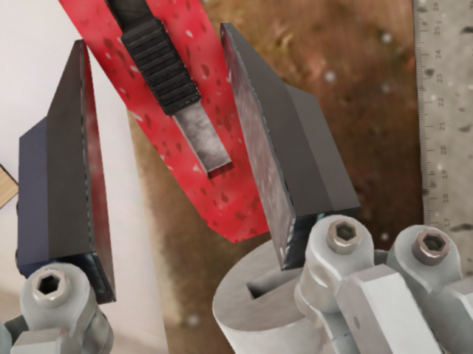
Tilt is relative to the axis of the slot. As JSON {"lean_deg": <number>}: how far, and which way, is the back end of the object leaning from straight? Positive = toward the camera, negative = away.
{"lean_deg": 18}

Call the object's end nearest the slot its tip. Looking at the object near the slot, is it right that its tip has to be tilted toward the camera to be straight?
Yes

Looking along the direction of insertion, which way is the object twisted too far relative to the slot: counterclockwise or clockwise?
clockwise
